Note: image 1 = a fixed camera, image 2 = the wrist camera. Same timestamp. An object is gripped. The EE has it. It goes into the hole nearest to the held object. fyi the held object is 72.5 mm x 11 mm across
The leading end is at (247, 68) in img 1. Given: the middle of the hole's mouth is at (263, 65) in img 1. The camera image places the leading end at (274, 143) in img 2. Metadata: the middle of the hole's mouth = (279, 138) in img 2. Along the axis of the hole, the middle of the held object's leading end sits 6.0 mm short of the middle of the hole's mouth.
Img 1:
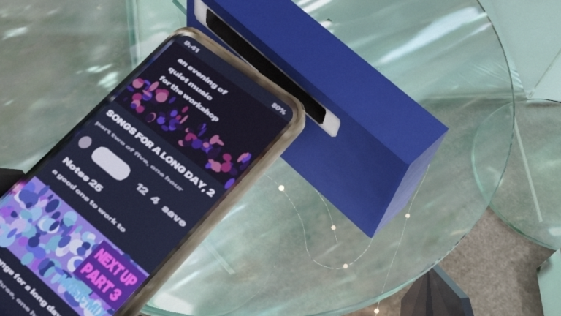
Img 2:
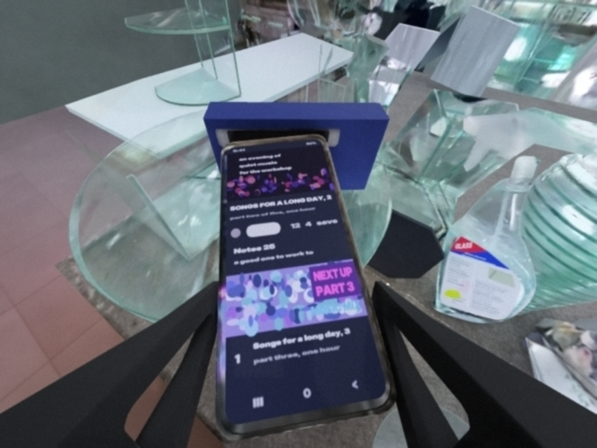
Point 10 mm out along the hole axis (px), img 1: (246, 77)
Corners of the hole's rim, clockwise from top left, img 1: (206, 7), (326, 110), (322, 126), (205, 25)
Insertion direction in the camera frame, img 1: [0.70, -0.56, 0.44]
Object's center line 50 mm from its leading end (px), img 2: (282, 201)
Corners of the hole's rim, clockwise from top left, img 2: (226, 130), (329, 130), (327, 145), (230, 145)
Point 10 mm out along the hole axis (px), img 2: (279, 145)
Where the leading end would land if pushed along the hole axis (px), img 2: (274, 138)
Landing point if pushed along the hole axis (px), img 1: (257, 61)
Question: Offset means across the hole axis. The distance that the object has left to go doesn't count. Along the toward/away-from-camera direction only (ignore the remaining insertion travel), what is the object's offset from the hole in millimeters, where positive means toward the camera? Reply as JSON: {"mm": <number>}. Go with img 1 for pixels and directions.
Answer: {"mm": -2.0}
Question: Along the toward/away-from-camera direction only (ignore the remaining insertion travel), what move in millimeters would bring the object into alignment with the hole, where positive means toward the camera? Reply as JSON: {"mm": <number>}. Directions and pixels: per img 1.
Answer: {"mm": 2.0}
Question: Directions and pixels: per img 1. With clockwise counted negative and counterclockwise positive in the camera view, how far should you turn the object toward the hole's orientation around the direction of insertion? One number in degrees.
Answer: -2°
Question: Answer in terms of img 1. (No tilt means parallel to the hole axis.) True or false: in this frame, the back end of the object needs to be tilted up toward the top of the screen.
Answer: True
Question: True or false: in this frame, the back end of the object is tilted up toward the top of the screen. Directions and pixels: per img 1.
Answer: False
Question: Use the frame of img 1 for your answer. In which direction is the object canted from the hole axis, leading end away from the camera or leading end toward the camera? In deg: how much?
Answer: Toward, 7°
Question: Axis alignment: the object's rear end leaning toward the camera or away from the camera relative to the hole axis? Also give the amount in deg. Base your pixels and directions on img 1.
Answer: Away, 7°
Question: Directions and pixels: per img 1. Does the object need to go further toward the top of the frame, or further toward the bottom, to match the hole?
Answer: Further toward the bottom
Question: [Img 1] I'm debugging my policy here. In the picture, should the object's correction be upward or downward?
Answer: Downward
